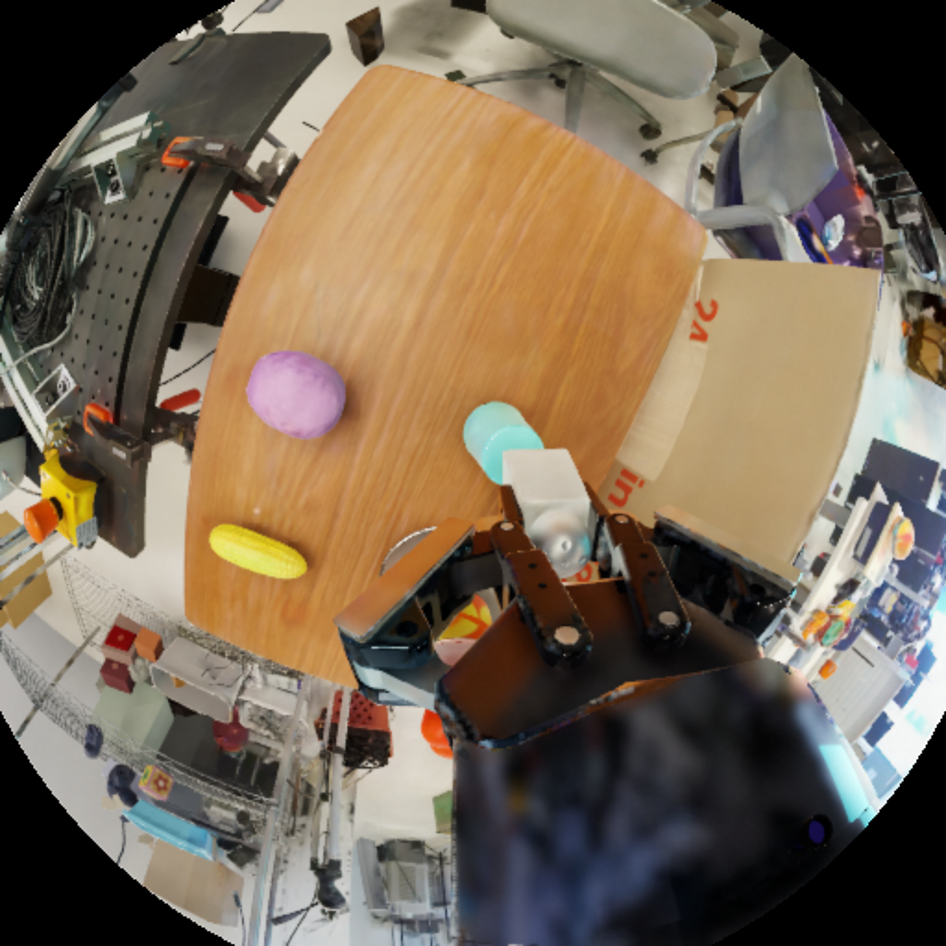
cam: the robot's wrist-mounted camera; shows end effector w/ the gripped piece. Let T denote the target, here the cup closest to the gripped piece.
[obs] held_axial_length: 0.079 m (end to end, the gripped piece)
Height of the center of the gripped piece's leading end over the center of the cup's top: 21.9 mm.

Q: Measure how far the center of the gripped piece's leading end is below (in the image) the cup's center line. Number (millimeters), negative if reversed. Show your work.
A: Leading end at [534, 479], cup at [514, 457]
Gap along the axis ≈ 21.9 mm
Pushed straight on, it lands at [524, 467]
Its miss has a component of 9.9 px toward the bottom of the picture
Scale that way ≈ 1.6 px/mm
Offset = 9.9 / 1.6 = 6.2 mm
=> 6.2
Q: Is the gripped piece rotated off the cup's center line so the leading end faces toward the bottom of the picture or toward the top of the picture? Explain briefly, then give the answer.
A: Leading end at [534, 479]
50 mm back along its center line: [551, 524]
If it were straight, that would be at [566, 518]
The difference has a component of 5.1 px toward the bottom of the picture
At about 2.12 px/mm, that's 5.1 / 2.12 = 2.4 mm
Its rear end leans asin(2.4 / 50) = 3° that way, so its leading end points toward the top of the picture
=> up
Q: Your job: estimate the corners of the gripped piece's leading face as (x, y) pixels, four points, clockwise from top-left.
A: [502, 449], [567, 447], [563, 506], [502, 509]
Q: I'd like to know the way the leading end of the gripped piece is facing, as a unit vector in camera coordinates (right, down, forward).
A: [0.01, -0.37, 0.93]
